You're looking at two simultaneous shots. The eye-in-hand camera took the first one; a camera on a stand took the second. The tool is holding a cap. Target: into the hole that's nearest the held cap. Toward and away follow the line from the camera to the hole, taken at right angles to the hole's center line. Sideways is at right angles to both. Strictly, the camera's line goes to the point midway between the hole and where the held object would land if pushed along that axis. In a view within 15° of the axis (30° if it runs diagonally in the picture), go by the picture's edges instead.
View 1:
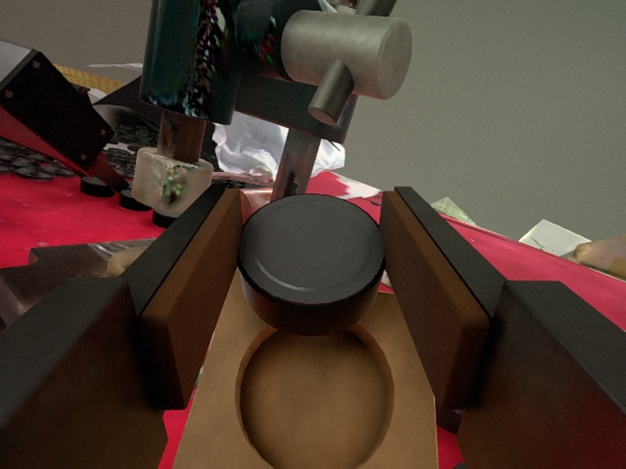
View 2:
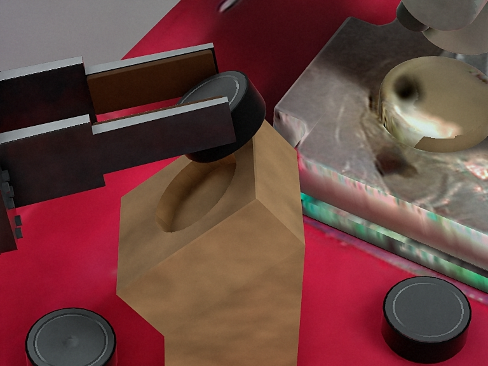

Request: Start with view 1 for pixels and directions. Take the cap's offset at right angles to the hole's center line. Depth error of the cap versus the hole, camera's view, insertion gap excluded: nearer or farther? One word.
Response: farther

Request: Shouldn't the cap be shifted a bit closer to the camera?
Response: Yes

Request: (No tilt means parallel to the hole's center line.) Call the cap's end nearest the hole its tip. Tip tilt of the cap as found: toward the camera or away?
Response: As found, the tip is tilted 8° toward the camera.

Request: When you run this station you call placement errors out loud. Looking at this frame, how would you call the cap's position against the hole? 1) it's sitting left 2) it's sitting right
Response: 1

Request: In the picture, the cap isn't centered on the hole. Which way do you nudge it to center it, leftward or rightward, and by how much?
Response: Rightward, 3.9 mm

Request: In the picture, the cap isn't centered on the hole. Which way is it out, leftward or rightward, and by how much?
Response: Leftward, 3.9 mm

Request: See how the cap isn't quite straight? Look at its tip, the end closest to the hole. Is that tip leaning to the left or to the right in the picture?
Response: Right

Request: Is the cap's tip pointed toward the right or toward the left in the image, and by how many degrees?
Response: Toward the right, 2°
